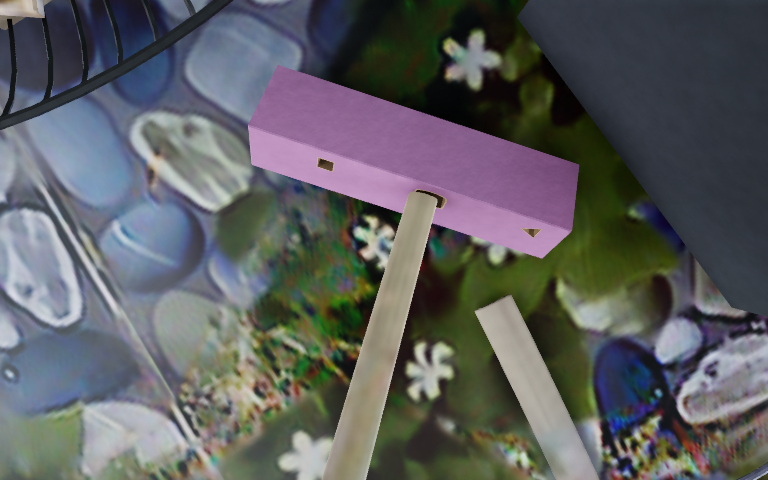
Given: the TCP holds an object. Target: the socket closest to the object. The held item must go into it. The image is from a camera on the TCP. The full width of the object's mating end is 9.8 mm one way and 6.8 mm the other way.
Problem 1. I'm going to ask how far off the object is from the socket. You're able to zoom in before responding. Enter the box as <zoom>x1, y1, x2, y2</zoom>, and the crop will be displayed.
<zoom>350, 130, 520, 300</zoom>
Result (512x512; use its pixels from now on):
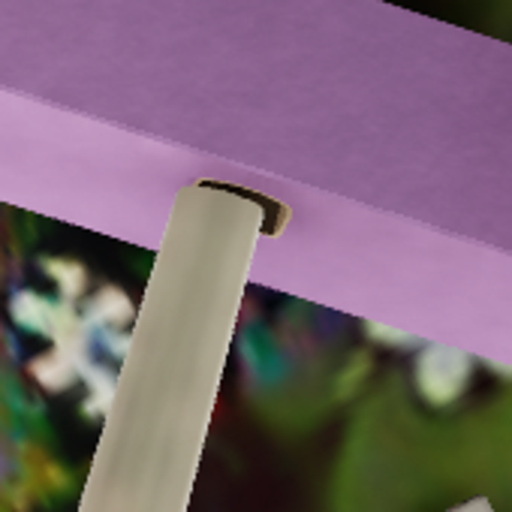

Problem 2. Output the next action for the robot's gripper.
Tilt the object's rear end 11° away from the viewer, pivoting on its leading end. Twist it 6° clockwise, as seen from its rear end. Move the object 2.1 mm to the right and 2.1 mm away from the viewer. Then slide it straight in.
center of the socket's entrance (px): [239, 206]
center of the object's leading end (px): [218, 207]
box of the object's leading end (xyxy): [173, 181, 263, 237]
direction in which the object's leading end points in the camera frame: [0.24, -0.75, 0.62]
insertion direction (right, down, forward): [0.26, -0.85, 0.46]
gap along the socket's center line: 2.1 mm
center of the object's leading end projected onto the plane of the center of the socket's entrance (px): [223, 191]
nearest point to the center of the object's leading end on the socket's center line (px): [235, 222]
